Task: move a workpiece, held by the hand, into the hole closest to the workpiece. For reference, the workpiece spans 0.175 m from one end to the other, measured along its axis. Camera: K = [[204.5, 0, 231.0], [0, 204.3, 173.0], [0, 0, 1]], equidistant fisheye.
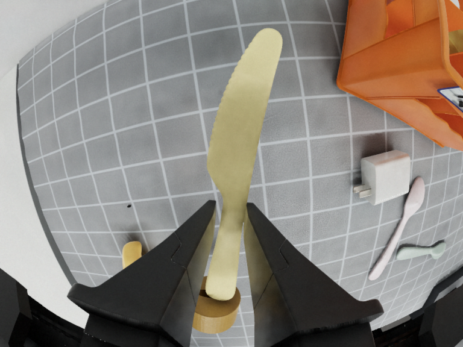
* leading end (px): (218, 298)
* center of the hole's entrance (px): (212, 294)
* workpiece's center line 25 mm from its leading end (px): (221, 281)
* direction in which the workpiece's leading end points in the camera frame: [-0.12, 0.91, 0.40]
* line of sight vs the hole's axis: 40°
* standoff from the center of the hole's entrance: 3 mm
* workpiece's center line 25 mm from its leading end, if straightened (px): (221, 277)
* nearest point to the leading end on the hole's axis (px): (212, 292)
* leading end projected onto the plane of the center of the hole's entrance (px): (218, 300)

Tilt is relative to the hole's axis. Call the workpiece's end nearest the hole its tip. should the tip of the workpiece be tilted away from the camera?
no

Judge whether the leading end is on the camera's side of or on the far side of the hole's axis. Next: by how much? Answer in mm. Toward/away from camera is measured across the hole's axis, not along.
6 mm to the camera's side
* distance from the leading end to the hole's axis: 8 mm
